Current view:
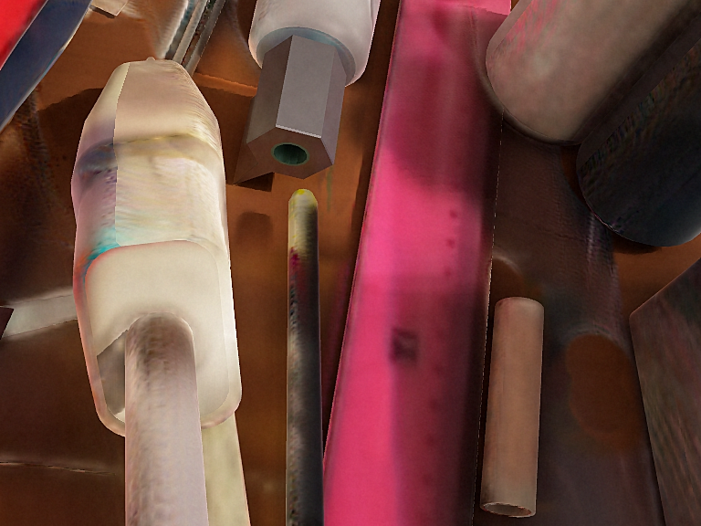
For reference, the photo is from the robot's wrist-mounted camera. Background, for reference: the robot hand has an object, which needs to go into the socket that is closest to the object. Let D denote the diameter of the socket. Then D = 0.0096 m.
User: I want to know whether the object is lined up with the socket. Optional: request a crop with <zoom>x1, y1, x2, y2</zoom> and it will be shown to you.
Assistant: <zoom>200, 130, 370, 300</zoom>
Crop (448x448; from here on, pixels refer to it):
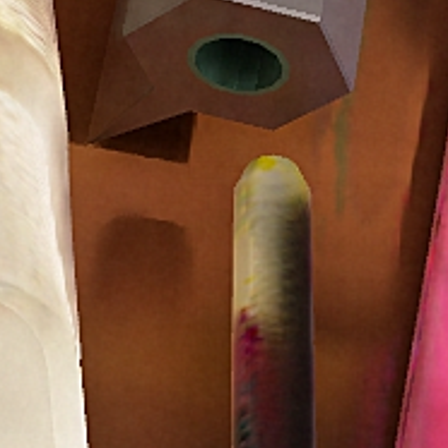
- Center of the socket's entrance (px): (238, 64)
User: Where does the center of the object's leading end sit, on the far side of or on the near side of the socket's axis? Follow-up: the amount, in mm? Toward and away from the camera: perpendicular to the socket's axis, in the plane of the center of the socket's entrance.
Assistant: Far side, 7.7 mm
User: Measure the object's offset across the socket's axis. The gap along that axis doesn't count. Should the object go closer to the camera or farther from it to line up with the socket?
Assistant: Closer
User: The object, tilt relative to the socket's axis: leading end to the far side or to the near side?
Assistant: Far side
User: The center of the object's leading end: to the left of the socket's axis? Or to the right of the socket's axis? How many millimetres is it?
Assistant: Right, 5.5 mm
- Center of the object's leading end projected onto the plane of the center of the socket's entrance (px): (281, 113)
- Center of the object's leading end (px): (272, 173)
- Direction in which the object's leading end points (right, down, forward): [-0.04, -0.80, 0.60]
